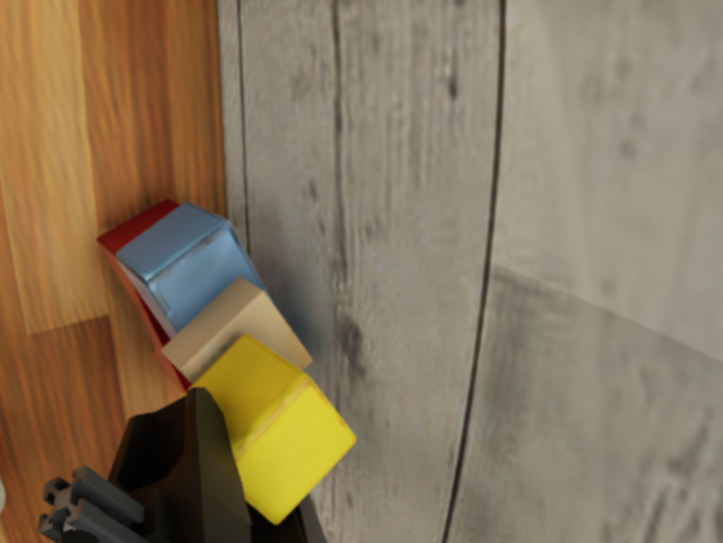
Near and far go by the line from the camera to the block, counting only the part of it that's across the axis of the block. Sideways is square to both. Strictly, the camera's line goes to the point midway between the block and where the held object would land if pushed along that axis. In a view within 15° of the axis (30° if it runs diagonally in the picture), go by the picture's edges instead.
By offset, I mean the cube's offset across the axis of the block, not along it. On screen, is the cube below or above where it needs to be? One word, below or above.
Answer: below
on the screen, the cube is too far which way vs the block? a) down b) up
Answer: a
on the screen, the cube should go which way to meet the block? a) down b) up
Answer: b
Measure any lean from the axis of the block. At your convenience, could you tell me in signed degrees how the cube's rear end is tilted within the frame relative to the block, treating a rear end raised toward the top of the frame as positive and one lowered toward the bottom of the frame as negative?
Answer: +1.5°
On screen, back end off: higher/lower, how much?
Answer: Higher, 1.5°
